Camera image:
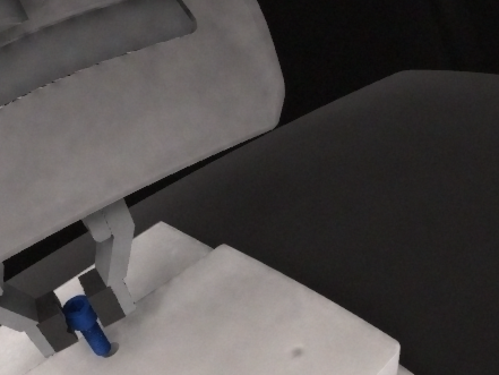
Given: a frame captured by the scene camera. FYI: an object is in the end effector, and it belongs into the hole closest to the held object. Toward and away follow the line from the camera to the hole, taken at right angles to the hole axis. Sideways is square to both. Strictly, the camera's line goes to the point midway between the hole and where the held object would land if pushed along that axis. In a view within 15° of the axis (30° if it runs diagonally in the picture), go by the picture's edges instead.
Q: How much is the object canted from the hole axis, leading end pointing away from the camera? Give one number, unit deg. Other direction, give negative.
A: 13

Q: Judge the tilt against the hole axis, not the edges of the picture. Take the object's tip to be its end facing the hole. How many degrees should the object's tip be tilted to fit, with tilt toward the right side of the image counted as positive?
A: 4°

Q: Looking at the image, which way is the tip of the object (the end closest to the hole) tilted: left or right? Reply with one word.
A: left

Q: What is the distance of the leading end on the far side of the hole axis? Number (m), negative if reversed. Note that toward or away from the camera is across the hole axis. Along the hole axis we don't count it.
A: 0.0021

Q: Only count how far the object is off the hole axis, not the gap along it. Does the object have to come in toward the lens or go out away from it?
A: in

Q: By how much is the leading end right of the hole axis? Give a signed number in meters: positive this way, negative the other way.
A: -0.0023

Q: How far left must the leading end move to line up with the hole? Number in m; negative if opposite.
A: -0.0023

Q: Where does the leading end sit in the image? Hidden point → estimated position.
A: (102, 348)

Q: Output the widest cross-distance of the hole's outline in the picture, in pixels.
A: 20

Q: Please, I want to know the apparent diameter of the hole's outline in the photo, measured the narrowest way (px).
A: 11

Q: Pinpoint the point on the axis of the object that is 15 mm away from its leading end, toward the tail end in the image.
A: (89, 327)

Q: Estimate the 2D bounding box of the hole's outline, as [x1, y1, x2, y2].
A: [101, 342, 118, 357]

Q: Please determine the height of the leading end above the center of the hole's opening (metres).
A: 0.0014

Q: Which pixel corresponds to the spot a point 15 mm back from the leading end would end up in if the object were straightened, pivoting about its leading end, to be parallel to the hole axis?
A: (84, 324)

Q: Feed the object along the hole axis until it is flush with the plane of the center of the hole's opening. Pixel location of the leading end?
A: (104, 350)

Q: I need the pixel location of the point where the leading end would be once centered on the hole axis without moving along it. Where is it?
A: (108, 347)
